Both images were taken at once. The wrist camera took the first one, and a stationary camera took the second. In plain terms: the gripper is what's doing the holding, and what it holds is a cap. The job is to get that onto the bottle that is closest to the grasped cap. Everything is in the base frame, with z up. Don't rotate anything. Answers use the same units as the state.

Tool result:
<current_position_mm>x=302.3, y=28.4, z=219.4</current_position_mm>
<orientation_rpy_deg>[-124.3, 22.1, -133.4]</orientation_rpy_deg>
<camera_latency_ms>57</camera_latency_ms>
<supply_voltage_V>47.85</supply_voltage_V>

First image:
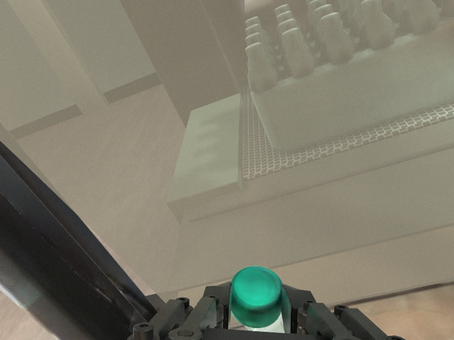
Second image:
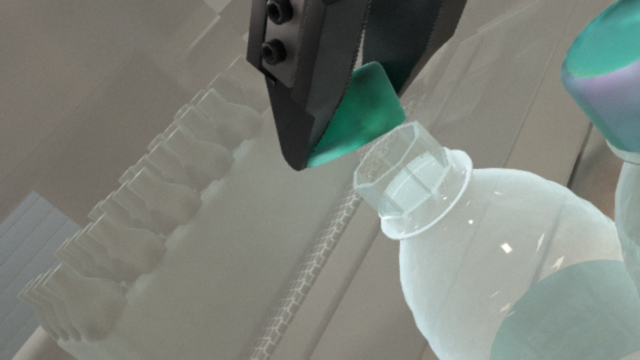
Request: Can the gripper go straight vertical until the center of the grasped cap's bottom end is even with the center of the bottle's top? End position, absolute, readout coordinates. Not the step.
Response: x=302.3, y=28.4, z=211.6

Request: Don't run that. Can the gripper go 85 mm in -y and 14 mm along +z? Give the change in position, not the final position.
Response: x=0.0, y=-85.0, z=14.0
